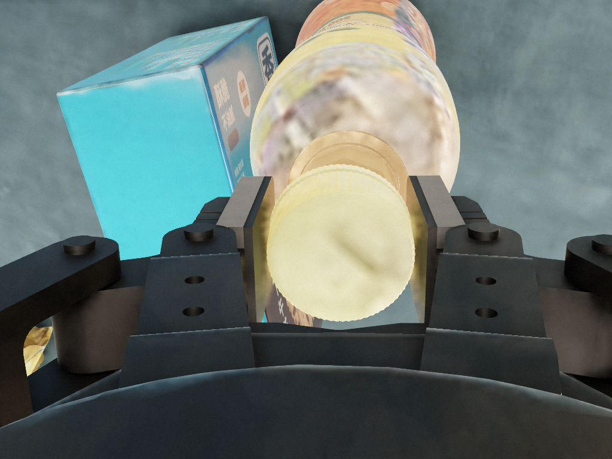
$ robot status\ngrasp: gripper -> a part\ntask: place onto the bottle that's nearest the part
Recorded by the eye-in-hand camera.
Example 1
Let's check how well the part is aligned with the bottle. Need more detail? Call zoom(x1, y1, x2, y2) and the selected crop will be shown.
zoom(200, 50, 450, 300)
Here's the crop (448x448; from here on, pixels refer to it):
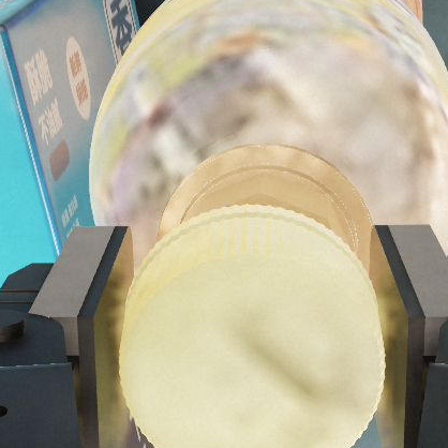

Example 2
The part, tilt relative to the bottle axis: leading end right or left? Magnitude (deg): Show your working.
Leading end at [251, 323]
10 mm back along its center line: [250, 359]
If it were straight, that would be at [244, 357]
The difference has a component of 5.6 px right
At about 8.86 px/mm, that's 5.6 / 8.86 = 0.6 mm
Its back end leans asin(0.6 / 10) = 3° that way, so its leading end points left
So: Left, 3 degrees

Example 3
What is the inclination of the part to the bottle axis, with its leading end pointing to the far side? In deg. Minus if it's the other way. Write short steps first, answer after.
If it were straight, the part would be seen about 23° from end-on
It's seen about 24° from end-on
Its back end leans 24 - 23 = 1° to the far side, so its leading end points to the near side
So: -1

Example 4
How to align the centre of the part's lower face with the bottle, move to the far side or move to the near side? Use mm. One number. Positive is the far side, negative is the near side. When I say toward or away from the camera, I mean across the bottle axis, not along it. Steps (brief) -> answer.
Leading end at [251, 323], bottle at [261, 281]
Gap along the axis ≈ 21.9 mm
Pushed straight on, it lands at [262, 262]
Its miss has a component of 18.9 px to the near side
Scale that way ≈ 6.92 px/mm
Offset = 18.9 / 6.92 = 2.7 mm
So: 2.7
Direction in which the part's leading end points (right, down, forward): [0.05, -0.40, 0.91]
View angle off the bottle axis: 21 degrees
